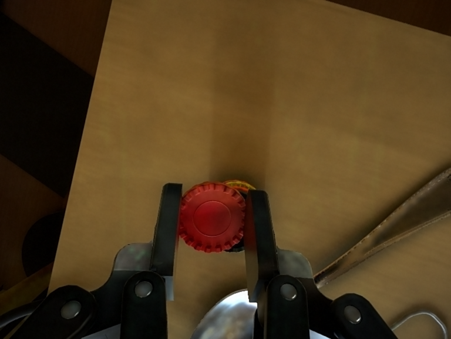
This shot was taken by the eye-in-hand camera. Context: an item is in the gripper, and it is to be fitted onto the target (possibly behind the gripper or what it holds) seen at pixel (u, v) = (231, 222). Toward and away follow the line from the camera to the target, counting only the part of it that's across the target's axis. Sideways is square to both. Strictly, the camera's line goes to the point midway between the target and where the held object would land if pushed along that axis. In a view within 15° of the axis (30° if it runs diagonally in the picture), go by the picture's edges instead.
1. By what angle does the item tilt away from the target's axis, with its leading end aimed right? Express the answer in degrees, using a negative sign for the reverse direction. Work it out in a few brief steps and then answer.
Leading end at [212, 215]
10 mm back along its center line: [213, 224]
If it were straight, that would be at [208, 222]
The difference has a component of 5.2 px right
At about 2.43 px/mm, that's 5.2 / 2.43 = 2.1 mm
Its back end leans asin(2.1 / 10) = 12° that way, so its leading end points left
So: -12

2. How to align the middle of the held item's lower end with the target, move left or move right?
right

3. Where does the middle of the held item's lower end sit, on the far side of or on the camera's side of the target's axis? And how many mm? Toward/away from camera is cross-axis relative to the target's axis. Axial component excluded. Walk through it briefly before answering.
Leading end at [212, 215], target at [231, 222]
Gap along the axis ≈ 14.7 mm
Pushed straight on, it lands at [217, 206]
Its miss has a component of 9.4 px towards the camera
Scale that way ≈ 1.94 px/mm
Offset = 9.4 / 1.94 = 4.8 mm
So: 4.8 mm to the camera's side
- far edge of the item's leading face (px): [199, 246]
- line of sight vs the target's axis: 20°
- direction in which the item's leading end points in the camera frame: [-0.08, -0.24, 0.97]
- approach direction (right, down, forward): [0.12, -0.16, 0.98]
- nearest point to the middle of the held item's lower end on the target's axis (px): [228, 233]
